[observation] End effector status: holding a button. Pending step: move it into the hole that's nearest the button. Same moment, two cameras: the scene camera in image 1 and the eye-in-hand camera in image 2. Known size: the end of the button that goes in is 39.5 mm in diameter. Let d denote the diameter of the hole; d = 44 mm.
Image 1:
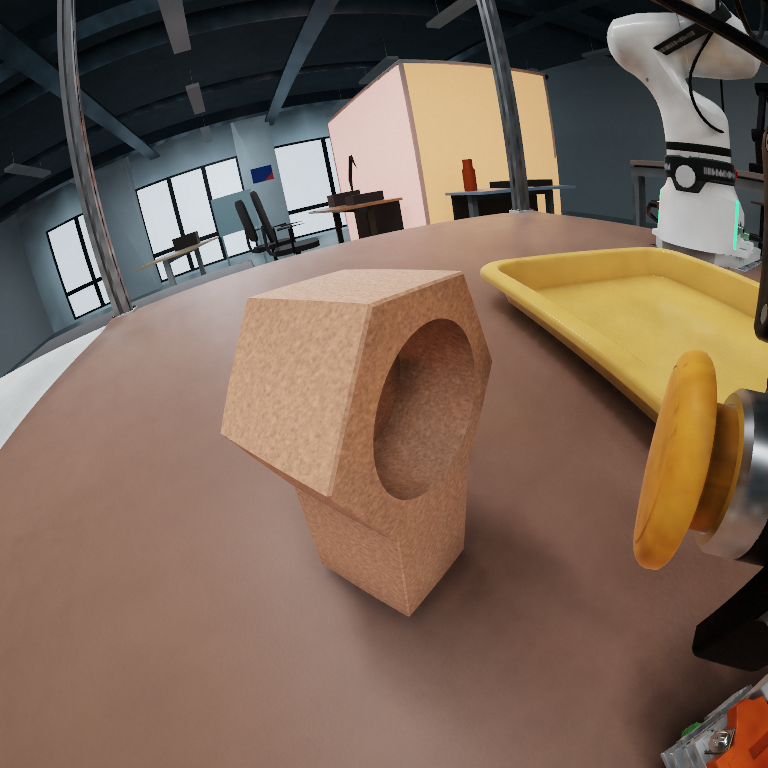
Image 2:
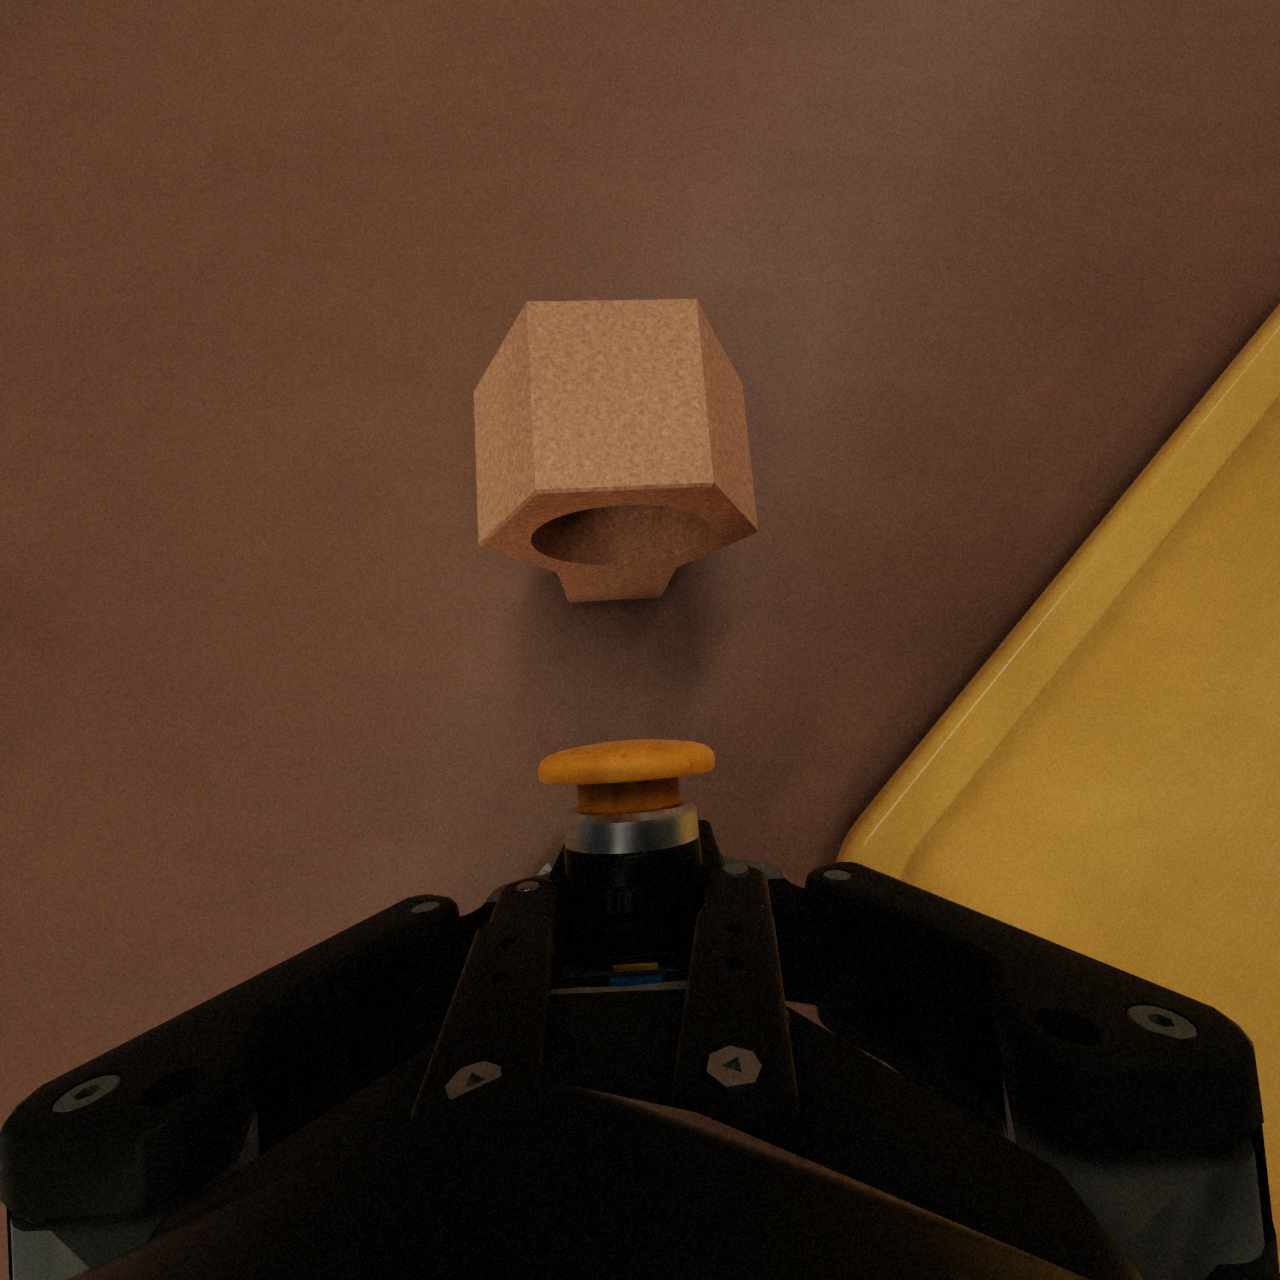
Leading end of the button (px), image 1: [649, 454]
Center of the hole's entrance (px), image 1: [433, 412]
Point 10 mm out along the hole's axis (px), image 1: [471, 422]
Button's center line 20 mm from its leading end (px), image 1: [744, 475]
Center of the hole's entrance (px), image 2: [621, 539]
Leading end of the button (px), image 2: [625, 740]
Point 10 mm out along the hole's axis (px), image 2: [623, 578]
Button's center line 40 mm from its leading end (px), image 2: [638, 928]
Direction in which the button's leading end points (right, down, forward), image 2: [-0.07, -0.98, 0.16]
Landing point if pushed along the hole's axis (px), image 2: [611, 533]
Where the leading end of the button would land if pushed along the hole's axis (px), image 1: [427, 398]

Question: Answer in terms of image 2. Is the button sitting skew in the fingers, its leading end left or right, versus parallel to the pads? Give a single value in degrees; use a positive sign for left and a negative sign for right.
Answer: 0

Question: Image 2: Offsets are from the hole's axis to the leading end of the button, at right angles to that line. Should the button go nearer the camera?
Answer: No

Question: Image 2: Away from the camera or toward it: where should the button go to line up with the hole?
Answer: Away from it

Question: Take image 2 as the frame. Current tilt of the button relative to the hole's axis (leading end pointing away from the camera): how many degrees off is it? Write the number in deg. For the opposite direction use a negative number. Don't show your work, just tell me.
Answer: 1

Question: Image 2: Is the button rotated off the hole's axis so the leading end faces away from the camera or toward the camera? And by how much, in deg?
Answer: Away, 1°

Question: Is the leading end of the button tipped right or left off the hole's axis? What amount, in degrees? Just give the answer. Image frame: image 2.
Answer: 0°

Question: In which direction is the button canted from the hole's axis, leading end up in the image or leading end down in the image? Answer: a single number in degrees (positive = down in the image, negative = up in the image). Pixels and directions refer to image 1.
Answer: 1
